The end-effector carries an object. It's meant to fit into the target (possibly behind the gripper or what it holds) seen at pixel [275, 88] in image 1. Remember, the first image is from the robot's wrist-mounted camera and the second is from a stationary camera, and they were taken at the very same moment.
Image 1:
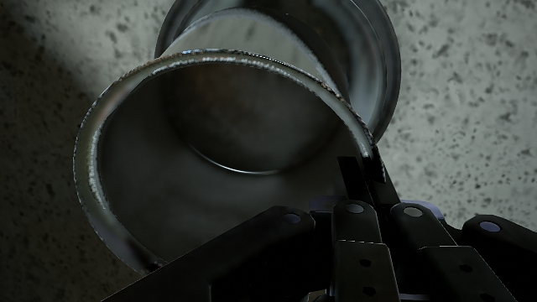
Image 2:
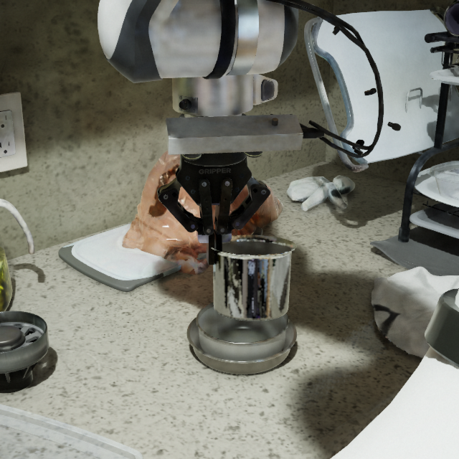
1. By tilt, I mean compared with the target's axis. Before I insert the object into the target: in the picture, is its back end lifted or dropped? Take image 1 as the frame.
Dropped

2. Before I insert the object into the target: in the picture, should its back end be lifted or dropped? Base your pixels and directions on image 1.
Lifted

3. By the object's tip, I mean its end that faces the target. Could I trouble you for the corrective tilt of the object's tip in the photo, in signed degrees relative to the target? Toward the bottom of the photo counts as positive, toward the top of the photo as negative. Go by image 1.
+10°

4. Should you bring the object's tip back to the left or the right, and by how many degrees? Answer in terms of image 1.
The left, 3°

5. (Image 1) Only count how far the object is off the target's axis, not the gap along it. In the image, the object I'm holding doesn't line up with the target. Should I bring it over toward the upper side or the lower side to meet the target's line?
upper

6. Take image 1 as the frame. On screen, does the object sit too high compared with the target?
No

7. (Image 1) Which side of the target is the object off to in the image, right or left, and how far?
Left, 10.9 mm

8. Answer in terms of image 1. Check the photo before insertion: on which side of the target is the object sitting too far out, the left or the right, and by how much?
The left, 10.9 mm

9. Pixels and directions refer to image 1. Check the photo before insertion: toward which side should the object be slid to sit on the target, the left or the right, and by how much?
The right, 10.9 mm
